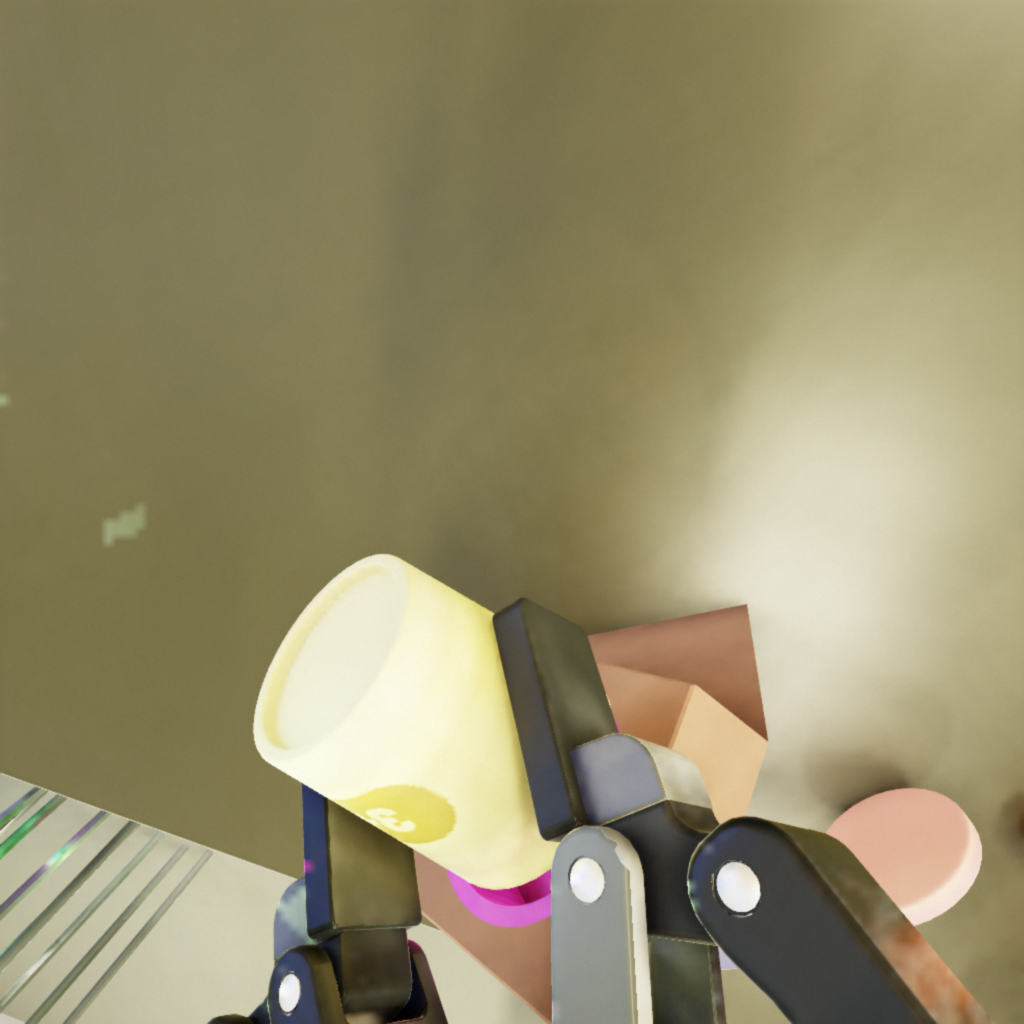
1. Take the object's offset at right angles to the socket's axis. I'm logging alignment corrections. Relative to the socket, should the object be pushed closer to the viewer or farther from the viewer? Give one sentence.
It should be pushed farther from the viewer.

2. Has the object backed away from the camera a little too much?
No
